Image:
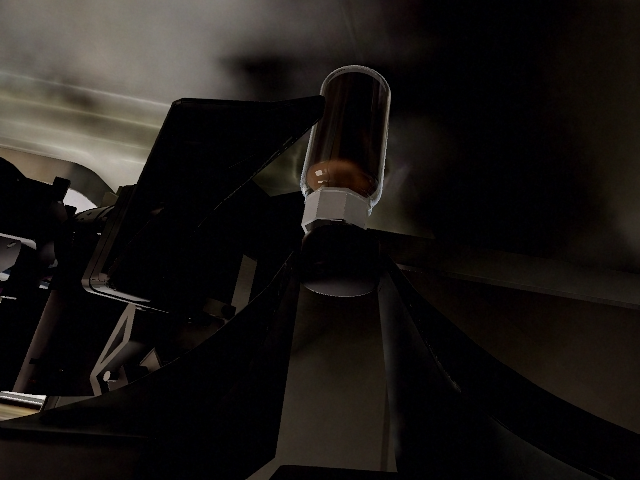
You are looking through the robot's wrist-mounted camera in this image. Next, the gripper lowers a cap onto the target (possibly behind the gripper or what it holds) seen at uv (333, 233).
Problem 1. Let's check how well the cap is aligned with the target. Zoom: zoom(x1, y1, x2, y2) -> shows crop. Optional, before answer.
zoom(250, 150, 400, 300)
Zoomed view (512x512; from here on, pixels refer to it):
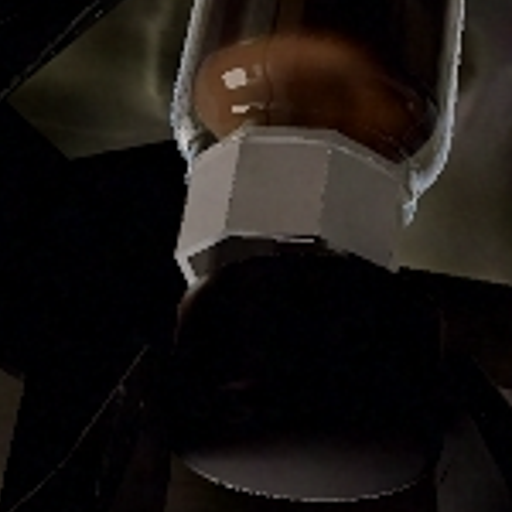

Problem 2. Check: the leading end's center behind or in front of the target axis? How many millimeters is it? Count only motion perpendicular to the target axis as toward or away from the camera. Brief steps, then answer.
Leading end at (310, 325), target at (286, 283)
Gap along the axis ≈ 4.5 mm
Pushed straight on, it lands at (314, 295)
Its miss has a component of 7.8 px away from the viewer
Scale that way ≈ 2.9 px/mm
Offset = 7.8 / 2.9 = 2.7 mm
Final answer: 2.7 mm behind

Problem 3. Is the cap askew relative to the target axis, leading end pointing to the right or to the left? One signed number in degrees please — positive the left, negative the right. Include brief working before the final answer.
Leading end at (310, 325)
10 mm back along its center line: (305, 389)
If it were straight, that would be at (300, 393)
The difference has a component of 4.5 px to the right
At about 7.46 px/mm, that's 4.5 / 7.46 = 0.6 mm
Its rear end leans asin(0.6 / 10) = 3° that way, so its leading end points to the left
Final answer: 3

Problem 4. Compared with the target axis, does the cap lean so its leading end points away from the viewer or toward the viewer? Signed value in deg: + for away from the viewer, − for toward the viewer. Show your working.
If it were straight, the cap would be seen about 68° from end-on
It's seen about 60° from end-on
Its rear end leans 68 - 60 = 8° toward the viewer, so its leading end points away from the viewer
Final answer: 8
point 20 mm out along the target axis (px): (264, 421)
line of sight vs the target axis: 66°
